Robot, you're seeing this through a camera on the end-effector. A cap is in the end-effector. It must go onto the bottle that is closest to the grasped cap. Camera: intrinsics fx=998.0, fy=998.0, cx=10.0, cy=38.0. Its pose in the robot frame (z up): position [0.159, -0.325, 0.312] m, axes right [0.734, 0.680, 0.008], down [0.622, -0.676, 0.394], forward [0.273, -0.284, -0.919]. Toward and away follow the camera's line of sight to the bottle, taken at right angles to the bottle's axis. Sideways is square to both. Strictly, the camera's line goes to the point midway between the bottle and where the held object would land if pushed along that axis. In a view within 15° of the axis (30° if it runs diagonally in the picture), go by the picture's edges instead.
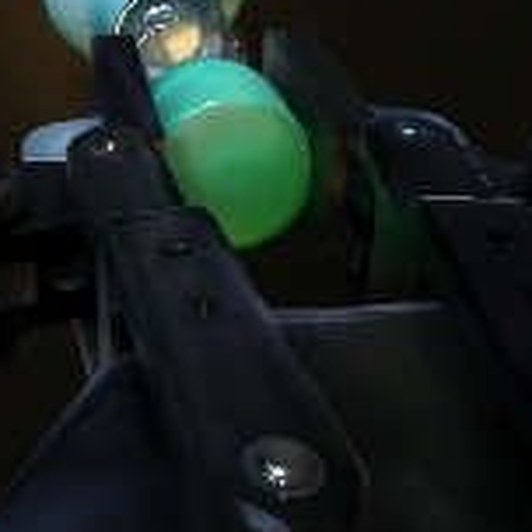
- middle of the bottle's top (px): (196, 110)
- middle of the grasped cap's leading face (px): (205, 131)
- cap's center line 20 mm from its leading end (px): (232, 175)
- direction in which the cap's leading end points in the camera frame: [0.00, -0.23, 0.97]
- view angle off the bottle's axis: 29.3°
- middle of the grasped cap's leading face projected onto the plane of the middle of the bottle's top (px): (201, 119)

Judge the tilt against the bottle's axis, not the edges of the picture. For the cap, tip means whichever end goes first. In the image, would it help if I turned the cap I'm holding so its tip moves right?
Yes

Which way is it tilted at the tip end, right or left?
left

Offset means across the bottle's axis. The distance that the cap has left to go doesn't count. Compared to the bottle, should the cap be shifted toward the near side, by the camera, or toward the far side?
Toward the near side, 1.8 mm.

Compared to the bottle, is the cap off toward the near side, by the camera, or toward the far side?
Toward the far side, 1.8 mm.

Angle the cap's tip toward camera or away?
toward

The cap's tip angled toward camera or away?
away

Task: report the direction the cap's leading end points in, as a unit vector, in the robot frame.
[0.12, -0.12, -0.99]

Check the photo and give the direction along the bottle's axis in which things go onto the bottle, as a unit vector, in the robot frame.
[0.00, 0.00, -1.00]

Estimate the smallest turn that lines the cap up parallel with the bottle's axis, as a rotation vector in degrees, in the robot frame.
[7, 7, 0]
